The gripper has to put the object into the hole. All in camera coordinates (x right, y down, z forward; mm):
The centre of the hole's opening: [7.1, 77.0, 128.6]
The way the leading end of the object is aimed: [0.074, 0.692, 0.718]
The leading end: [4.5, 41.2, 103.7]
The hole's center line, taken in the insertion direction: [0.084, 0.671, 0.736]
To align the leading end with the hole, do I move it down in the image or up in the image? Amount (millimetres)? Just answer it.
down, 9.6 mm
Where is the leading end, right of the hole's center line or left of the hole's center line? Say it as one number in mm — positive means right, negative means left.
+0.9
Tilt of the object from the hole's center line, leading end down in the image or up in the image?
down
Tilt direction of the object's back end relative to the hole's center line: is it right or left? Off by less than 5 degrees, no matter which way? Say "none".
none
